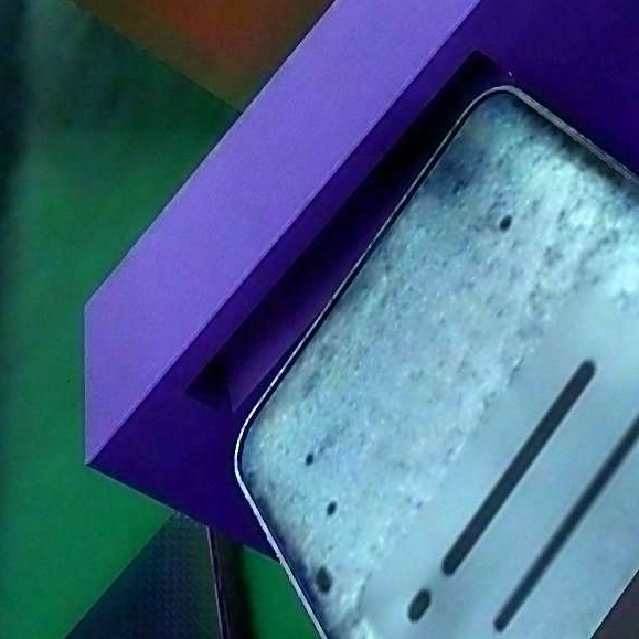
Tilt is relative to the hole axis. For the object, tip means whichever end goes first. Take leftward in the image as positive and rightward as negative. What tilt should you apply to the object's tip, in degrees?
-14°

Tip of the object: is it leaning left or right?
Left.

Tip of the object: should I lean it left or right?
Right.

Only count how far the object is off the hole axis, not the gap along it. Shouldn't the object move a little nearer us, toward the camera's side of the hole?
Yes

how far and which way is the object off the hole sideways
2.3 mm right

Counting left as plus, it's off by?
-2.3 mm
